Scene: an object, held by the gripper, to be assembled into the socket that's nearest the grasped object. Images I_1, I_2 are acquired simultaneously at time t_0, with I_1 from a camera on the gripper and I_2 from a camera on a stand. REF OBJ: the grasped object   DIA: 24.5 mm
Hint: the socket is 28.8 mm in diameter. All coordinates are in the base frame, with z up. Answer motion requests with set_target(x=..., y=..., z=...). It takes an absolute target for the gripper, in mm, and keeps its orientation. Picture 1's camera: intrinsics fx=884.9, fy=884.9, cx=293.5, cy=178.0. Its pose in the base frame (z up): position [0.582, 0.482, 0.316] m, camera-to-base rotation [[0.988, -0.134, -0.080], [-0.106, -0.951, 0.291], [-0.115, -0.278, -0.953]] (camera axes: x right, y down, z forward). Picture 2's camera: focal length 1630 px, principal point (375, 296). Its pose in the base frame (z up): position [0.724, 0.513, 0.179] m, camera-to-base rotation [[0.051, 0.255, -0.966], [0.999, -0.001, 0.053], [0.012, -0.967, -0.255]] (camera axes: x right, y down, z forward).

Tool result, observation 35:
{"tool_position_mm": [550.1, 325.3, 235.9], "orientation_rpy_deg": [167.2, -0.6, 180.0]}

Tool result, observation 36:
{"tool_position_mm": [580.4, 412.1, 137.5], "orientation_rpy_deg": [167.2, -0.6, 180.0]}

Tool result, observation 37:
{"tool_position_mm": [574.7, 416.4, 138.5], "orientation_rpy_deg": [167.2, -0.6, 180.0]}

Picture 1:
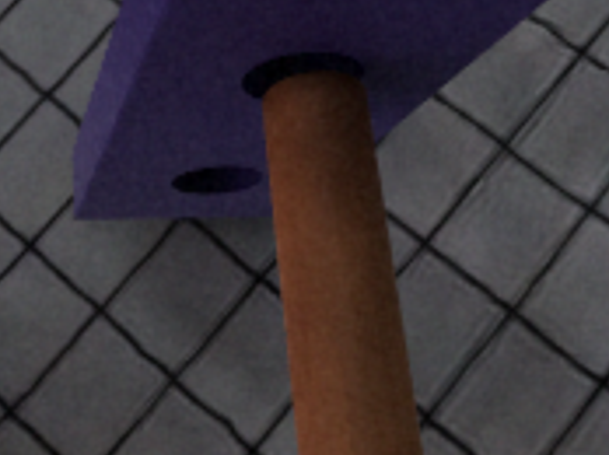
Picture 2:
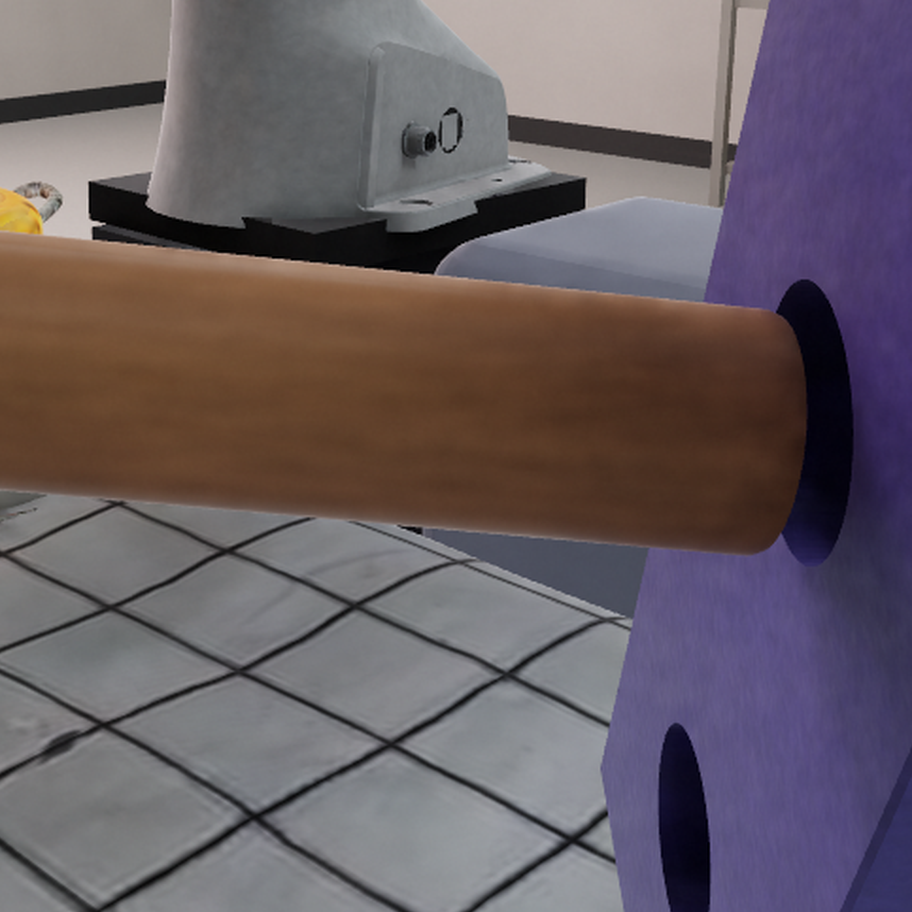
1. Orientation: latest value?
[167.2, -0.6, 180.0]
